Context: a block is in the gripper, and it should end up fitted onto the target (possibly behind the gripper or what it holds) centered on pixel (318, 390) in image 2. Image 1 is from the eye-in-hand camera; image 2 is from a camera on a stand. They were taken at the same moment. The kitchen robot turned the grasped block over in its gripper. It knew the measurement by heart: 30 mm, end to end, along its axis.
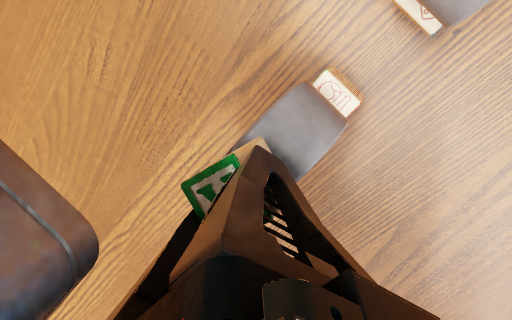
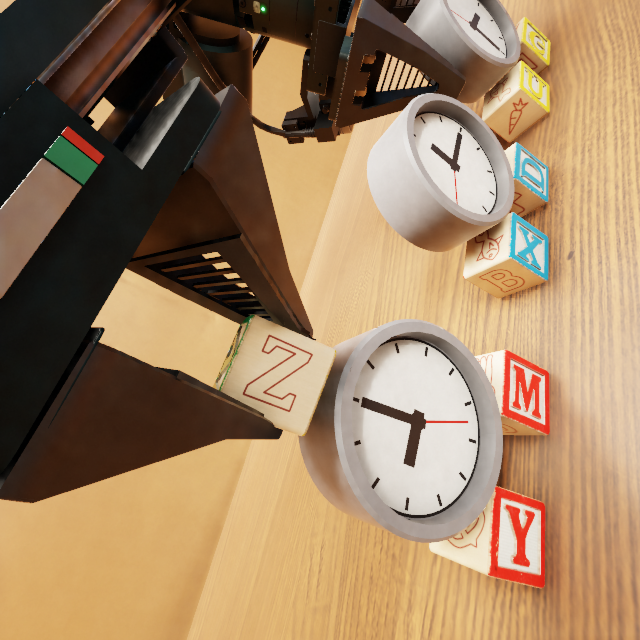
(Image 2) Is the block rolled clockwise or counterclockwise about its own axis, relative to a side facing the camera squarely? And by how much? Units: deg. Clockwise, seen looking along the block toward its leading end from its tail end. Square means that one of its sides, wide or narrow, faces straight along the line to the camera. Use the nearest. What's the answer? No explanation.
clockwise, 1.1 deg

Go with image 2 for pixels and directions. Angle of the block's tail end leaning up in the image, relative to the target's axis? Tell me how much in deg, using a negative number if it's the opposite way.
0.4

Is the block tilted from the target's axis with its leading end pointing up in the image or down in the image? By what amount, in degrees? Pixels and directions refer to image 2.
down, 0.4 deg

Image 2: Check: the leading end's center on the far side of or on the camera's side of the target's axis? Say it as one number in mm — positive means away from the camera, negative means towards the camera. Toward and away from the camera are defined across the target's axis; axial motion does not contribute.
-0.5

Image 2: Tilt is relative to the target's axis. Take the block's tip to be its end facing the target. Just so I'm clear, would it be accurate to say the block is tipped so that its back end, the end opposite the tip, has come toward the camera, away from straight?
No

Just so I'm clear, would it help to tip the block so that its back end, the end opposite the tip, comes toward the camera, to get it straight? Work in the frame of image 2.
Yes

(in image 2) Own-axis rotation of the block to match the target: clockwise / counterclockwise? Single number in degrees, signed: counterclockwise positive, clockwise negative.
15.0

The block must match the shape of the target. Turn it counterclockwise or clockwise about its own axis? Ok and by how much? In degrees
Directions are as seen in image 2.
counterclockwise, 15.0 deg

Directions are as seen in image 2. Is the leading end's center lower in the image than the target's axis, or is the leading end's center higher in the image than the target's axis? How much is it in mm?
lower, 0.2 mm
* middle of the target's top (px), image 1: [255, 173]
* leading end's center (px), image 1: [252, 177]
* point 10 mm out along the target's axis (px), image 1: [247, 181]
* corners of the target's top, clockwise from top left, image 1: [241, 136], [292, 186], [268, 208], [220, 161]
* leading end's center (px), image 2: [309, 387]
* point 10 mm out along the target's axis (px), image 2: [293, 380]
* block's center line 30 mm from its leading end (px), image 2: [229, 356]
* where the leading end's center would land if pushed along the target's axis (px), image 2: [318, 390]
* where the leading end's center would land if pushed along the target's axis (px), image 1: [255, 174]
